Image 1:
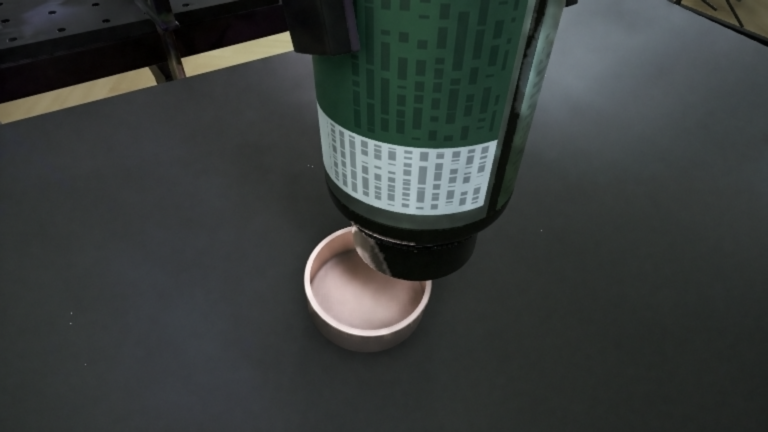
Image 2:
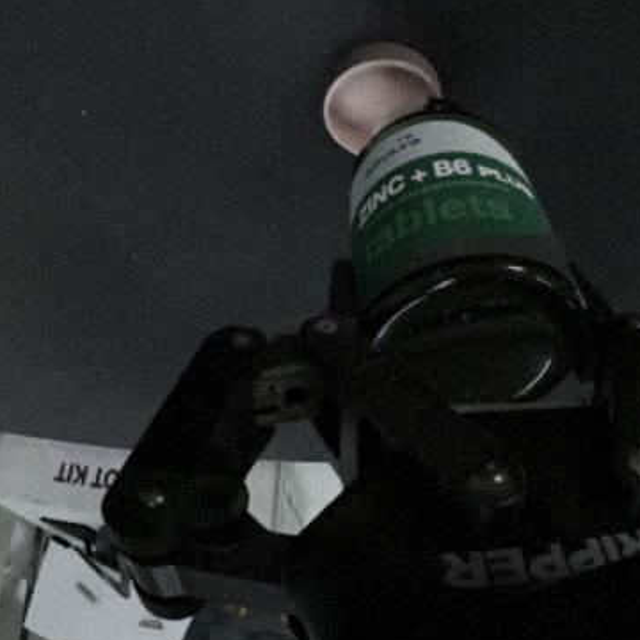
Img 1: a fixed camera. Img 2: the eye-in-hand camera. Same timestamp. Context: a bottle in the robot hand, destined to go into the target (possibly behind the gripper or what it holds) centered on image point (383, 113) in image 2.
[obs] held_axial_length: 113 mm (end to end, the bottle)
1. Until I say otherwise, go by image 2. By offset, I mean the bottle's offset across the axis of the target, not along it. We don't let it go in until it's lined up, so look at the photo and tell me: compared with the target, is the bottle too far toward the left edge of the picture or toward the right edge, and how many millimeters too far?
Toward the right edge, 16.8 mm
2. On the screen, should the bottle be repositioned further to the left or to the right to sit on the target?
It should be repositioned further to the left.
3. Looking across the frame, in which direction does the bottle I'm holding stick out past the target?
To the right.
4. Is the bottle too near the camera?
No
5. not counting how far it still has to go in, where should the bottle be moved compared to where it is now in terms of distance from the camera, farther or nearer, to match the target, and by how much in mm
nearer, 5.8 mm
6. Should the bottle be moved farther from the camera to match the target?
No
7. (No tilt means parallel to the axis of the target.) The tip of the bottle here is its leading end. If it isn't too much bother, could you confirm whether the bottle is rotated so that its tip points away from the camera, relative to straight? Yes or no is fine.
Yes
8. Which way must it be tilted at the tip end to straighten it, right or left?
right
